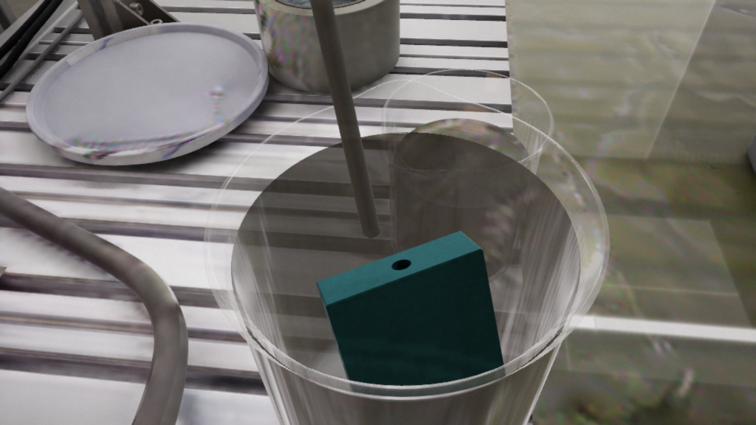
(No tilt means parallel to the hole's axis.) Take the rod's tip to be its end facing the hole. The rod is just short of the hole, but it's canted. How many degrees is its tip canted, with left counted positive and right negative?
+2°
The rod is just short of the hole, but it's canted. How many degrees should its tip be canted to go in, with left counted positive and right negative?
-2°
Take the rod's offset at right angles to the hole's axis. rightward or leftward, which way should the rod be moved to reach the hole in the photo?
rightward
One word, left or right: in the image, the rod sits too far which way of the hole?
left
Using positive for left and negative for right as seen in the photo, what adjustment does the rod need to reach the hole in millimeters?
-6.2 mm
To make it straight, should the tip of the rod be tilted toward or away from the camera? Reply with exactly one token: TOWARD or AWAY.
AWAY
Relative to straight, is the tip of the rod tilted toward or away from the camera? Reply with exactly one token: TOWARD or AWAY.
TOWARD
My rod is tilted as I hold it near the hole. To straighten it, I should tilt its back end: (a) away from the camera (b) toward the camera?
b
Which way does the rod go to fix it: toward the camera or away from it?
Away from the camera, 1.8 mm.
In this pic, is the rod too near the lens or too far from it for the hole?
Too near
